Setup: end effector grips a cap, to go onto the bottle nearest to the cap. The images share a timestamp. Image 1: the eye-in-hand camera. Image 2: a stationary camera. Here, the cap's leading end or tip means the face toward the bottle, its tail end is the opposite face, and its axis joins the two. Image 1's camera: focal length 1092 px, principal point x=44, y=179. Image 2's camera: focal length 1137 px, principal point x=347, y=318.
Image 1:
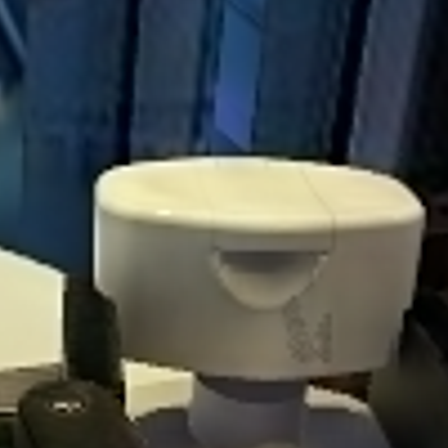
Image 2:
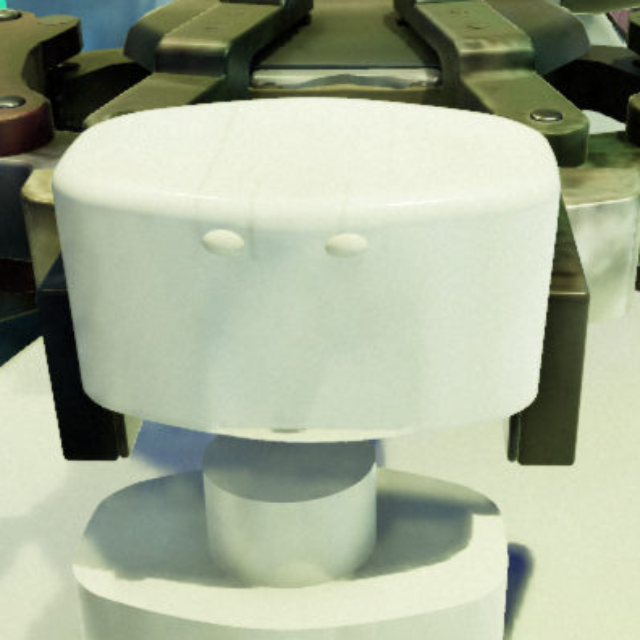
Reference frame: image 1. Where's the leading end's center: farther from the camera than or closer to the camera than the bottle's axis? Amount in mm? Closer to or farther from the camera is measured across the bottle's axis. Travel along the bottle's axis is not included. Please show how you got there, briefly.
Image 1: leading end at x=244, y=331, bottle at x=250, y=371
Image 2: leading end at x=312, y=359, bottle at x=289, y=453
Let g be the gap along the axis, d the offset away from image 1's camera, and s the offset to the right in image 1
s ≈ -1.5 mm
In image 1 it looks 5.7 mm out along the axis: 0.86 g + 0.51 d = 5.7
In image 2 it looks 9.5 mm out along the axis: 0.84 g - 0.51 d + 0.17 s = 9.5
Solving: g = 9.1 mm, d = -4.2 mm
Final answer: closer, 4.2 mm
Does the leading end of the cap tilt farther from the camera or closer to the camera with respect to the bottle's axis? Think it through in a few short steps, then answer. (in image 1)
Leading end at x=244, y=331
20 mm back along its center line: x=255, y=207
If it were straight, that would be at x=257, y=210
The difference has a component of 2.6 px farther from the camera
At about 2.59 px/mm, that's 2.6 / 2.59 = 1.0 mm
Its tail end leans asin(1.0 / 20) = 3° that way, so its leading end points closer to the camera
Final answer: closer
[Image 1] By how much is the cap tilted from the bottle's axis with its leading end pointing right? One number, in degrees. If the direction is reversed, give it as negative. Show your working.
Leading end at x=244, y=331
20 mm back along its center line: x=255, y=207
If it were straight, that would be at x=257, y=210
The difference has a component of 3.0 px left
At about 7.0 px/mm, that's 3.0 / 7.0 = 0.4 mm
Its tail end leans asin(0.4 / 20) = 1° that way, so its leading end points right
Final answer: 1
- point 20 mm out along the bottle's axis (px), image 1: x=263, y=256
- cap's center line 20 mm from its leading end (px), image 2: x=307, y=178
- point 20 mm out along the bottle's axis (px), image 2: x=281, y=276
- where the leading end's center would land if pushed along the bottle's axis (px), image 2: x=314, y=434
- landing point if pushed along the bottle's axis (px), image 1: x=239, y=383
